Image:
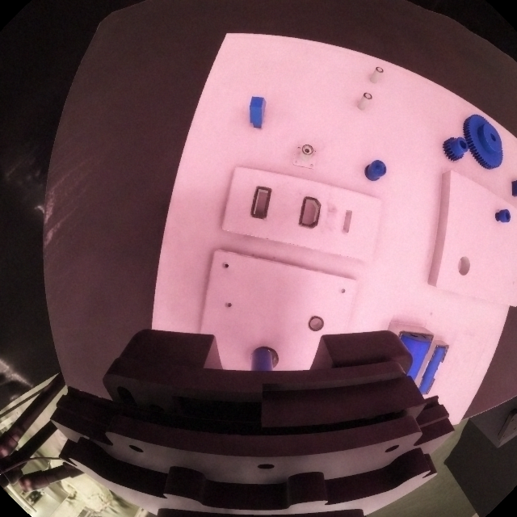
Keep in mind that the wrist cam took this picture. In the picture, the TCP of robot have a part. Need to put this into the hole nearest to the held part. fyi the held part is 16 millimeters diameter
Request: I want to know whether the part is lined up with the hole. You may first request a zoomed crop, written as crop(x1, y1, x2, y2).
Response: crop(220, 310, 320, 410)
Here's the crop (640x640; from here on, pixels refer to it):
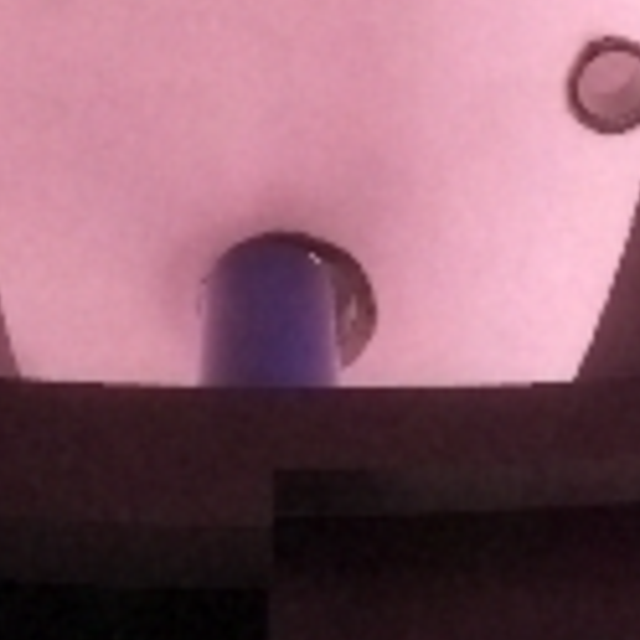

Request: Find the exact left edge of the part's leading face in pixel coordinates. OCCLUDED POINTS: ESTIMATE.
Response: (202, 289)

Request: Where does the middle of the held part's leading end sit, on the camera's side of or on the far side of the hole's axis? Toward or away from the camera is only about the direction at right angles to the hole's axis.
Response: Camera's side

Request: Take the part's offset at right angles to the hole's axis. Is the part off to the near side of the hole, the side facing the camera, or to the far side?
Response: near

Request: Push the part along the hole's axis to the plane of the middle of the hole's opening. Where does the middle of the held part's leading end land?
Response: (268, 287)

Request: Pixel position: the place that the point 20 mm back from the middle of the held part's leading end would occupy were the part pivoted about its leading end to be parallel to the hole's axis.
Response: (255, 375)

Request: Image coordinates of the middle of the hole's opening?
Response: (288, 309)

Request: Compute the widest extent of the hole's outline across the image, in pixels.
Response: 135 px

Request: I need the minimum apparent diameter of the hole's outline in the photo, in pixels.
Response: 116 px

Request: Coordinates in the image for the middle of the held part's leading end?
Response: (267, 295)

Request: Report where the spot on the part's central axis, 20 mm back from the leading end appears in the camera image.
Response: (268, 379)

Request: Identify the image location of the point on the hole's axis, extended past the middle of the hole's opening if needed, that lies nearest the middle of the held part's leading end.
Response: (287, 317)

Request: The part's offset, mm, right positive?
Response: -3 mm

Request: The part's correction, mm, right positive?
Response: 3 mm

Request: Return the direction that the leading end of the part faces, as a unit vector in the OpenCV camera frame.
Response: [0.01, -0.09, 1.00]

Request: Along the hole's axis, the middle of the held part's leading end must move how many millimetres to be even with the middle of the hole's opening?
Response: 2 mm

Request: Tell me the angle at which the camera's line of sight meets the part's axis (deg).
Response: 29°

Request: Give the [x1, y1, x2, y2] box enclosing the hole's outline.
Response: [220, 249, 355, 366]
